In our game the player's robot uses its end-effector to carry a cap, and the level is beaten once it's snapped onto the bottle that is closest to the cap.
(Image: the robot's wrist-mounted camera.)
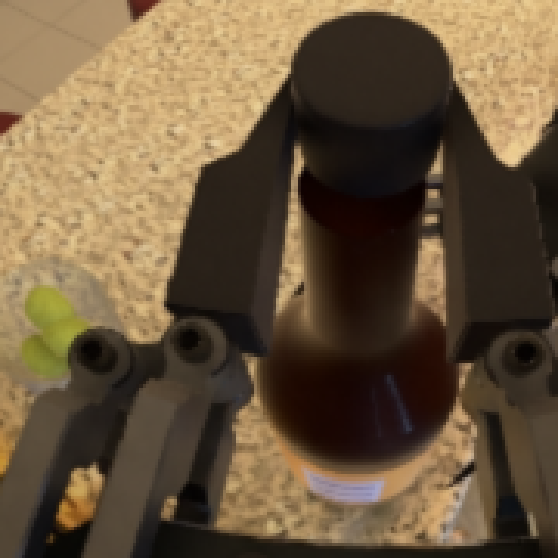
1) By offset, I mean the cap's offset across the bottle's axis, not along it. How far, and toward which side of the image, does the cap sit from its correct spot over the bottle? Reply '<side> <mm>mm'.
right 1.1mm
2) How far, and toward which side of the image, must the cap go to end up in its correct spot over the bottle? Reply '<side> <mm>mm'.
left 1.1mm
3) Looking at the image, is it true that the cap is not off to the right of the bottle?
No
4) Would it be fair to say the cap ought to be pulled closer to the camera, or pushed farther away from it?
pulled
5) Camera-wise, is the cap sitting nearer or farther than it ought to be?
farther
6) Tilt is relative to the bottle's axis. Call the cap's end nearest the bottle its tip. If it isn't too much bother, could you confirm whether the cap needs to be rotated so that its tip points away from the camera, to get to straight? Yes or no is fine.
No
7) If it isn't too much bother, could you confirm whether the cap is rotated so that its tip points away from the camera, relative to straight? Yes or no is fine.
Yes
